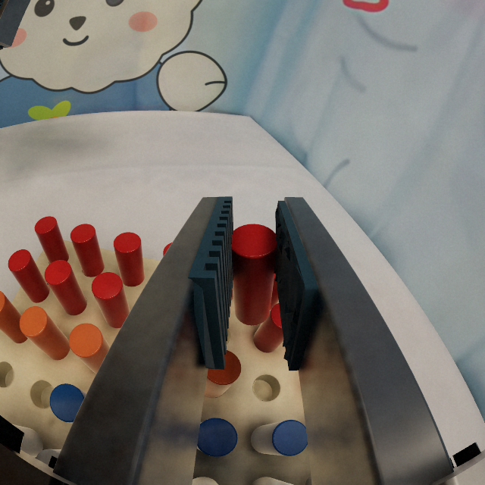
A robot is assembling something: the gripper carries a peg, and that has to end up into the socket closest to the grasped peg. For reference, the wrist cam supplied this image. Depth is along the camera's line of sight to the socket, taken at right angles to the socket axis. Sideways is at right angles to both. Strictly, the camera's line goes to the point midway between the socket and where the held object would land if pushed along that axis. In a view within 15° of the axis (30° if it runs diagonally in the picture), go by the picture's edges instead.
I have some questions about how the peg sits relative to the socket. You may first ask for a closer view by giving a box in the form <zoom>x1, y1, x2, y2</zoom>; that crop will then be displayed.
<zoom>160, 230, 330, 400</zoom>
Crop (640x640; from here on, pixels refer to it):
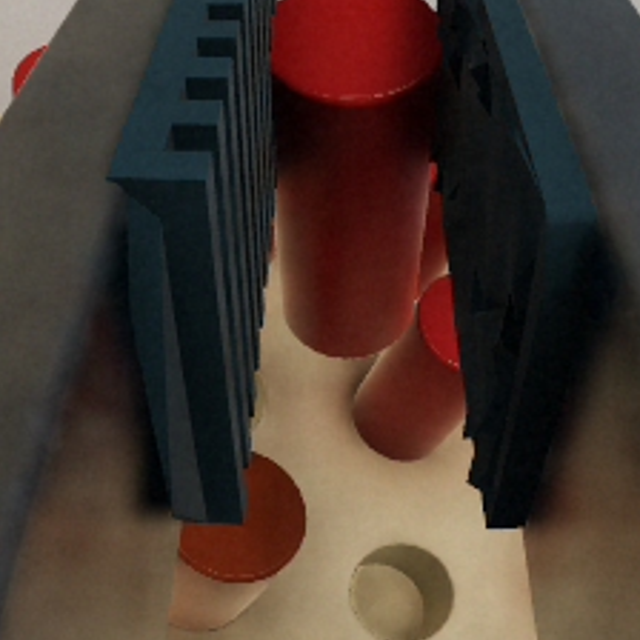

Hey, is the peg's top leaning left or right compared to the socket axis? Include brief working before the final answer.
Lower end at [347, 303]
30 mm back along its center line: [350, 121]
If it were straight, that would be at [439, 129]
The difference has a component of 84.2 px left
At about 11.86 px/mm, that's 84.2 / 11.86 = 7.1 mm
Its top leans asin(7.1 / 30) = 14° that way, so its lower end points right
Final answer: left

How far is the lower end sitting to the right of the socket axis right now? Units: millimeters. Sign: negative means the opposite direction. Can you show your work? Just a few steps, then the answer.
Lower end at [347, 303], socket at [216, 393]
Gap along the axis ≈ 32.2 mm
Pushed straight in, it lands at [286, 414]
Its miss has a component of 73.1 px right
Scale that way ≈ 7.33 px/mm
Offset = 73.1 / 7.33 = 10.0 mm
Final answer: +10.0
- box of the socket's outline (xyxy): [164, 348, 266, 440]
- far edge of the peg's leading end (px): [368, 251]
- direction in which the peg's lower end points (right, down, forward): [0.02, 0.72, 0.69]
